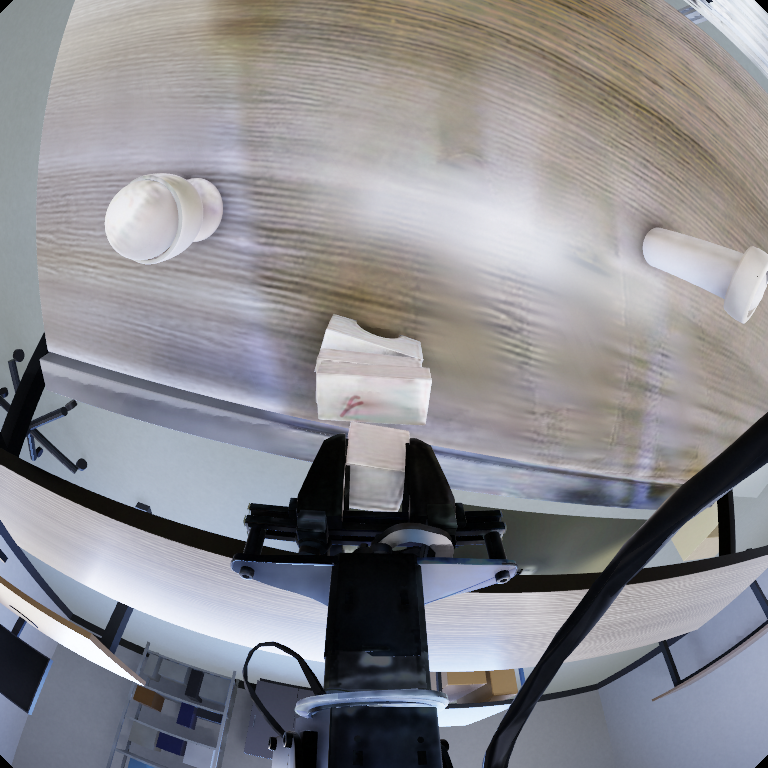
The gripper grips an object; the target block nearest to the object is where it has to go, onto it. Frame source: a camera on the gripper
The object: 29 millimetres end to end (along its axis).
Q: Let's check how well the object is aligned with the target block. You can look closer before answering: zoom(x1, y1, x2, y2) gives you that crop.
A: zoom(270, 310, 460, 500)
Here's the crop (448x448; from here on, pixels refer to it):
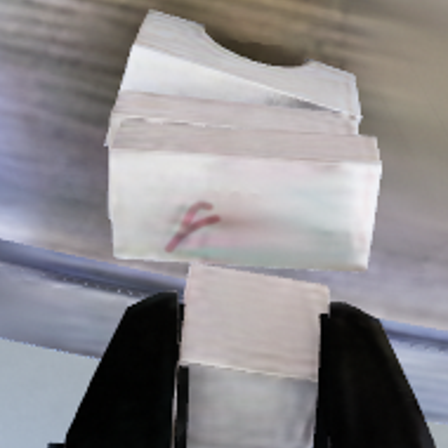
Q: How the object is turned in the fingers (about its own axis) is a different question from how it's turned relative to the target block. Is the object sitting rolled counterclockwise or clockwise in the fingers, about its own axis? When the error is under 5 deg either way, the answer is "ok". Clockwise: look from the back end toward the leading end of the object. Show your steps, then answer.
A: Across its leading end, its midline runs from (179, 313) to (312, 334)
Square in the fingers, that would run from (178, 321) to (313, 326)
So it's rolled about 9° clockwise
Answer: clockwise
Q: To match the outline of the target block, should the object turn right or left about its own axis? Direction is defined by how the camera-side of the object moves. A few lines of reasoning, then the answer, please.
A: Across its leading end, its midline runs from (179, 313) to (312, 334)
Matched to the target block, that would run from (178, 321) to (313, 327)
So it's rolled about 9° right
Answer: left
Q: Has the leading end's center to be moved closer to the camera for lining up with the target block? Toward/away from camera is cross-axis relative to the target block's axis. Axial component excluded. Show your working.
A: Leading end at (246, 324), target block at (242, 214)
Gap along the axis ≈ 22.6 mm
Pushed straight on, it lands at (250, 263)
Its miss has a component of 47.5 px farther from the camera
Scale that way ≈ 3.67 px/mm
Offset = 47.5 / 3.67 = 12.9 mm
Answer: yes
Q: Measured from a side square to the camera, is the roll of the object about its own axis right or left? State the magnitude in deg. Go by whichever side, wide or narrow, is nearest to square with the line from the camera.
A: 10 deg right
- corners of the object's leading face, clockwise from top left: (189, 260), (328, 283), (296, 381), (169, 361)
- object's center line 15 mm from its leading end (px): (245, 373)
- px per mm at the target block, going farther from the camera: 3.8
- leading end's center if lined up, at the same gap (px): (237, 274)
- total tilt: 2 deg
